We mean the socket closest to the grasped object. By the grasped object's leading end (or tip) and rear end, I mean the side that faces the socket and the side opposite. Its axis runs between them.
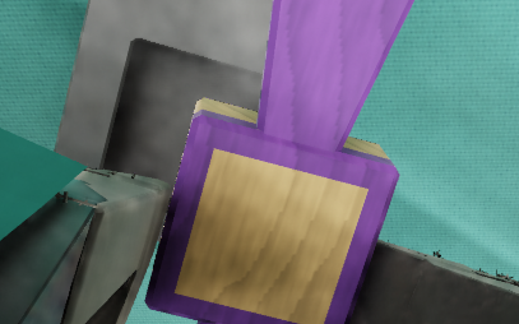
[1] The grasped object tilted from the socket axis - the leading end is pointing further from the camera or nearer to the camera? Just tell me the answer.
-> further
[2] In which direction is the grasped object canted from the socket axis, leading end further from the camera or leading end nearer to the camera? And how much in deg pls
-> further, 3°
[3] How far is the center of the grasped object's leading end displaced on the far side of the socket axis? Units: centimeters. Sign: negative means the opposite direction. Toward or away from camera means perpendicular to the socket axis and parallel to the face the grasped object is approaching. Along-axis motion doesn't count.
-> 0.0
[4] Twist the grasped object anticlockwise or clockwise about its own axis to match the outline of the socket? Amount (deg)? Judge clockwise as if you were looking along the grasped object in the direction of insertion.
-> clockwise, 1°
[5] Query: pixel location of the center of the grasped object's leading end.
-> (265, 208)
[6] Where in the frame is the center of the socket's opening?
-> (193, 139)
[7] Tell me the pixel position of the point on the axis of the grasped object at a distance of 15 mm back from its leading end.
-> (269, 240)
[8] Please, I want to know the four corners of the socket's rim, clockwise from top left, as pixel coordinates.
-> (132, 35), (298, 84), (249, 235), (92, 193)
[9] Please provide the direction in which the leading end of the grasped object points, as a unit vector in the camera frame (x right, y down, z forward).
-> [-0.02, -0.28, 0.96]
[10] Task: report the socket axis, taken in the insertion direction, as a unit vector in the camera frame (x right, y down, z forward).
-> [-0.01, -0.32, 0.95]
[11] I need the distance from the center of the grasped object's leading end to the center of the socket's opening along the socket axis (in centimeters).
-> 3.7 cm
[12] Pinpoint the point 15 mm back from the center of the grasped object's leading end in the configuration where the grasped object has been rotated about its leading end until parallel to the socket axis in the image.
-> (268, 244)
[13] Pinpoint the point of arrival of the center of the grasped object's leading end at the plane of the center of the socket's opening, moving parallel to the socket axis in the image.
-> (259, 144)
